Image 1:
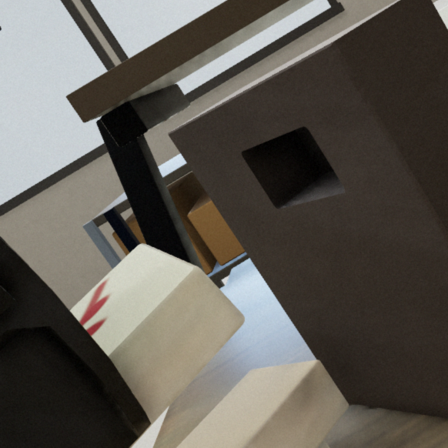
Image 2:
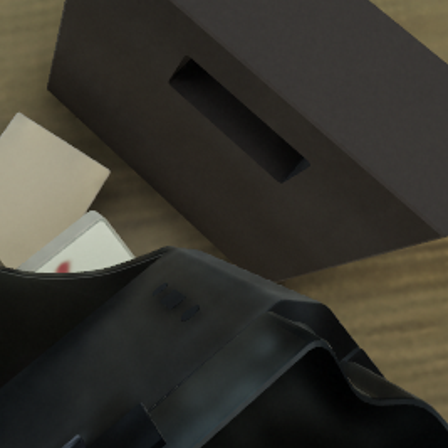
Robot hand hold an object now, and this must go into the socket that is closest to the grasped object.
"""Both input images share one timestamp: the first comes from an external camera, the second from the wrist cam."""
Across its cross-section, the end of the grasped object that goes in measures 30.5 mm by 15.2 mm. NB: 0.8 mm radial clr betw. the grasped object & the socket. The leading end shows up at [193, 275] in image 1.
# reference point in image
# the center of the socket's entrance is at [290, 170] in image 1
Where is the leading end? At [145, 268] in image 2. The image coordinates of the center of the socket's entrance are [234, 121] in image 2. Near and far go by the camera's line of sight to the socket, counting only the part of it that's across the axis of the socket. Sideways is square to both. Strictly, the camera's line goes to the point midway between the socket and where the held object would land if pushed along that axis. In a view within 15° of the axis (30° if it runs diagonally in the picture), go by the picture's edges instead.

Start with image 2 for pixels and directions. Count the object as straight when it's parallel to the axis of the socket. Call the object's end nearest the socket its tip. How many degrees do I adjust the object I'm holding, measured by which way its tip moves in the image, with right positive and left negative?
-7°
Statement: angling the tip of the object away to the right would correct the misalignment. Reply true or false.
false
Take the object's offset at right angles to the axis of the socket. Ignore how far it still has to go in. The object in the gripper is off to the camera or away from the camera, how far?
Away from the camera, 4.7 mm.
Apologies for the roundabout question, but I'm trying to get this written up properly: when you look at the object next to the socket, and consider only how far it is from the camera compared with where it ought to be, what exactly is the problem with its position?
It's too far from the camera
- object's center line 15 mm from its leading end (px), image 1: [137, 335]
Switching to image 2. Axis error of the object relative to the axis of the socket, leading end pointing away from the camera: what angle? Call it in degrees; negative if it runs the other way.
-11
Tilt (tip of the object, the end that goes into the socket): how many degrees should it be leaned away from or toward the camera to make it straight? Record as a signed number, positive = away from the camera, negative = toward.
11°
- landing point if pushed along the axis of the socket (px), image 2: [251, 148]
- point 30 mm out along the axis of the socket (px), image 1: [186, 247]
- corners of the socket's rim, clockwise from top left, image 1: [239, 152], [305, 125], [347, 192], [276, 209]
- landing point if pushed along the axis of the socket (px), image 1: [314, 183]
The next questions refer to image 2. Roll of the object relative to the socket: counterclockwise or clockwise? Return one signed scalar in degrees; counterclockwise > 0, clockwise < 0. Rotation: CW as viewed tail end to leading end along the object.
-11
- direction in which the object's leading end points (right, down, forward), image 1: [0.59, -0.67, 0.45]
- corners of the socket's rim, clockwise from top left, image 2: [186, 53], [312, 164], [280, 184], [167, 82]
